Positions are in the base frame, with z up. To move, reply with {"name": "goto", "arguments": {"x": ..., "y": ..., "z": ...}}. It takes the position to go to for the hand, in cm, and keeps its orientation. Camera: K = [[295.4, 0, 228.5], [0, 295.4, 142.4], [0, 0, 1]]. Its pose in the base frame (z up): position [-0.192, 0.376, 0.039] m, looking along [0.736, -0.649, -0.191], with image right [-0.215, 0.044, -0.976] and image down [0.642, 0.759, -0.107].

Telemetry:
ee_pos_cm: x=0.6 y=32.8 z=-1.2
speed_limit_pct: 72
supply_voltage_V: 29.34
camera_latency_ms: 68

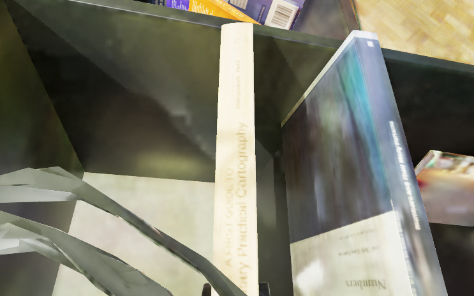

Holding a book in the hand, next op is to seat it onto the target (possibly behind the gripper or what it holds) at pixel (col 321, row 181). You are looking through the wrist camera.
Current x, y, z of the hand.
x=0.6 y=32.8 z=-1.2
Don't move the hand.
{"name": "goto", "arguments": {"x": 0.6, "y": 32.8, "z": -1.2}}
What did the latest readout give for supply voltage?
29.34 V
